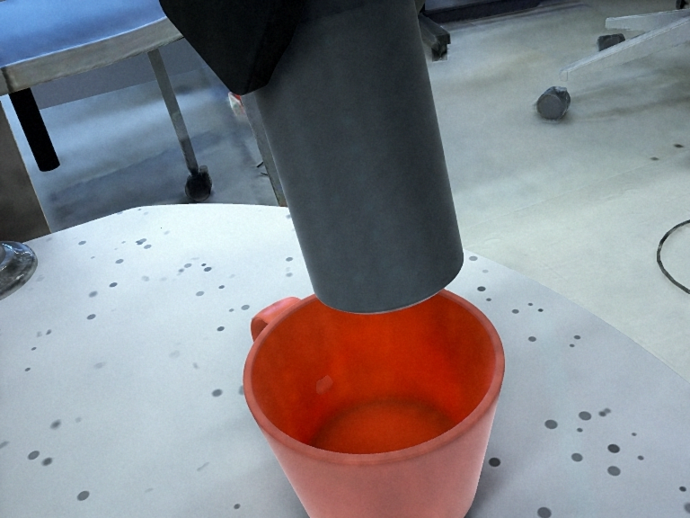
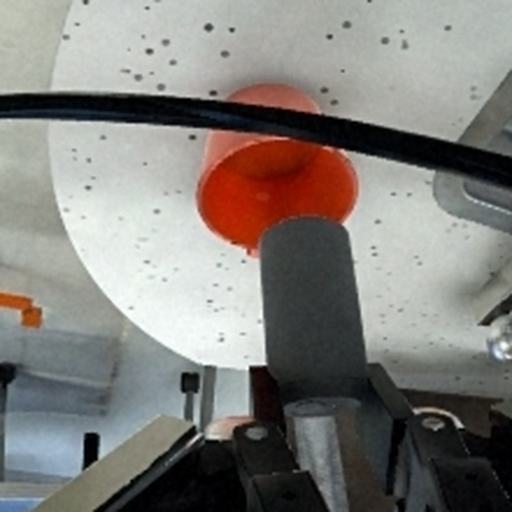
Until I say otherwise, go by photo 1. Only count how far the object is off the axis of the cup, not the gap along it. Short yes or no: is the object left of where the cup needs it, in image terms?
No

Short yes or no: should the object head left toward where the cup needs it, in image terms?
Yes

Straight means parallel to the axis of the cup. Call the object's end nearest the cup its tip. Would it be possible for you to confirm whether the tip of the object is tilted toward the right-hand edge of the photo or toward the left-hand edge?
It is tilted toward the right-hand edge.

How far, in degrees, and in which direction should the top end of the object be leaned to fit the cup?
7° to the right

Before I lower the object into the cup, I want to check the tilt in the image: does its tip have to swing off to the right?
No

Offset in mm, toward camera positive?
11.7 mm

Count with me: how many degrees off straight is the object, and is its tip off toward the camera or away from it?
8 degrees, toward the camera.

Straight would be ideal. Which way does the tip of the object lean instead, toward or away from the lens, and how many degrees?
Toward the lens, 8°
